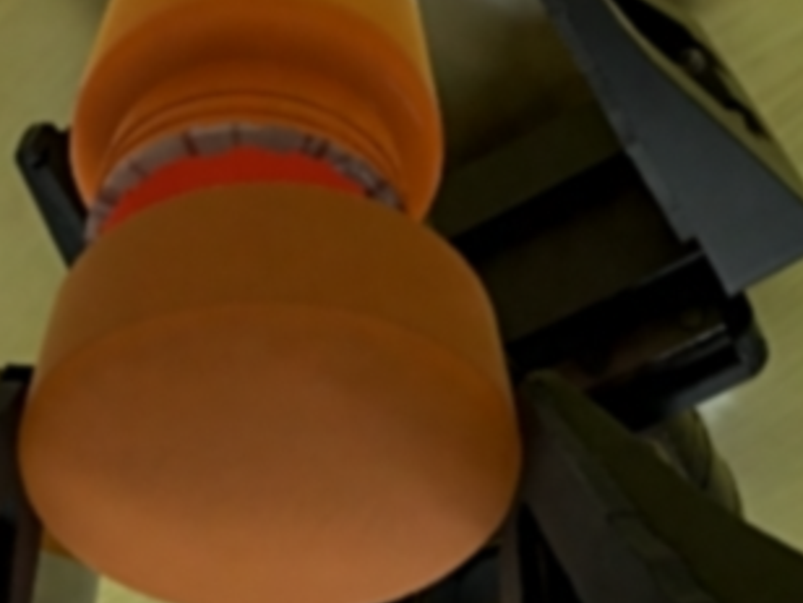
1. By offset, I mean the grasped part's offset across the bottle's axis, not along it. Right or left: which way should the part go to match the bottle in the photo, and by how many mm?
Left, 3.1 mm
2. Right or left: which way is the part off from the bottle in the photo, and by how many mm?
Right, 3.1 mm
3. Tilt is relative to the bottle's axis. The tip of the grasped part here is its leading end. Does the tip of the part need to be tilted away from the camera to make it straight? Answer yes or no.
no
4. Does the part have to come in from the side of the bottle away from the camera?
Yes
